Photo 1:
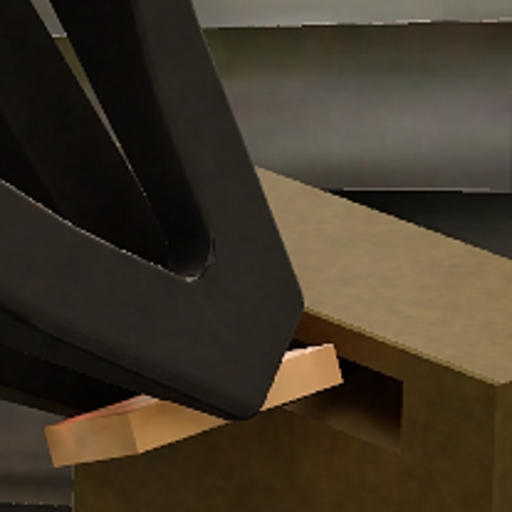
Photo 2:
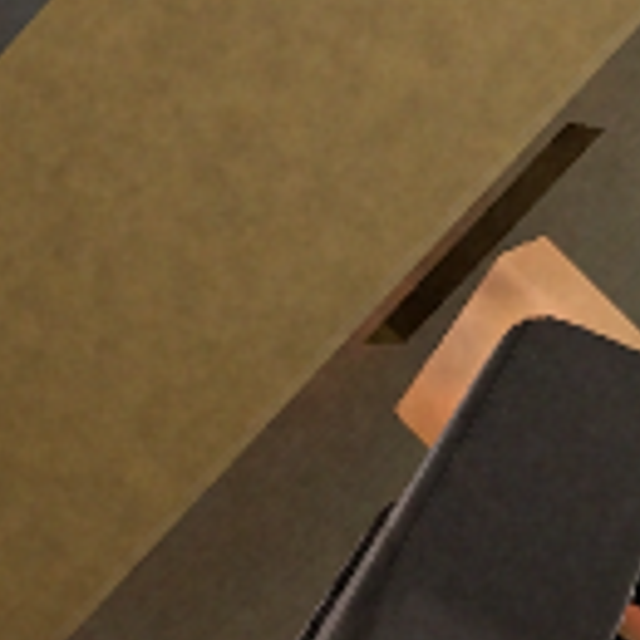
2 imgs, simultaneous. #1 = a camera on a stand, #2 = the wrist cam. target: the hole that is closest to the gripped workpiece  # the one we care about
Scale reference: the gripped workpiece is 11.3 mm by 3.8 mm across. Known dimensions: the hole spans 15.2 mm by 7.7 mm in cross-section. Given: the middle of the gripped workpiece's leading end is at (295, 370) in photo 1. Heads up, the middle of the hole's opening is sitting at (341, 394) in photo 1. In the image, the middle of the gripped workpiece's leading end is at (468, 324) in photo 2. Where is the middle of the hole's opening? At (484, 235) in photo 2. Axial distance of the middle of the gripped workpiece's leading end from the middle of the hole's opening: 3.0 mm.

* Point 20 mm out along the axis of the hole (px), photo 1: (197, 458)
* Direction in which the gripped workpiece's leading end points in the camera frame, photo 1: [0.70, -0.22, 0.68]
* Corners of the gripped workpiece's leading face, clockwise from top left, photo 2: (501, 254), (544, 236), (437, 390), (394, 411)
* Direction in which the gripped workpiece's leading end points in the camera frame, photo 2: [-0.69, -0.67, 0.28]
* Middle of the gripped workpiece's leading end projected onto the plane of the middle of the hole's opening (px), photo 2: (427, 282)
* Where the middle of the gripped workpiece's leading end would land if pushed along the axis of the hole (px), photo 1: (316, 361)
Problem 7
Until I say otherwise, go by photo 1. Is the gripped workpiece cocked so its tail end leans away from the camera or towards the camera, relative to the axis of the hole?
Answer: Towards
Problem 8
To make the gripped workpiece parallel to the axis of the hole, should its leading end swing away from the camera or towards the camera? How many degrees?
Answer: 3° towards
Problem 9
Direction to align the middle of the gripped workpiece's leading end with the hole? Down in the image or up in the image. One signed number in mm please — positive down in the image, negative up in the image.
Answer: 3.9
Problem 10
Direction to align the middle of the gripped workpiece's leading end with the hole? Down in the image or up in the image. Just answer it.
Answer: Down
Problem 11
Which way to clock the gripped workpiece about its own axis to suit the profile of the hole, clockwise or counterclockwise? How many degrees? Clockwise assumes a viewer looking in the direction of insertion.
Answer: 25° clockwise
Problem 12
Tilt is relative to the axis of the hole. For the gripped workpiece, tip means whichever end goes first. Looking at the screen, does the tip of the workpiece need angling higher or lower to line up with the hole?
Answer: Higher
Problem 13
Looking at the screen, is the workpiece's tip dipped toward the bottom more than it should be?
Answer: Yes
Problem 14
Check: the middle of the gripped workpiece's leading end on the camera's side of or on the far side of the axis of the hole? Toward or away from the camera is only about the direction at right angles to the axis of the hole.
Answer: Far side
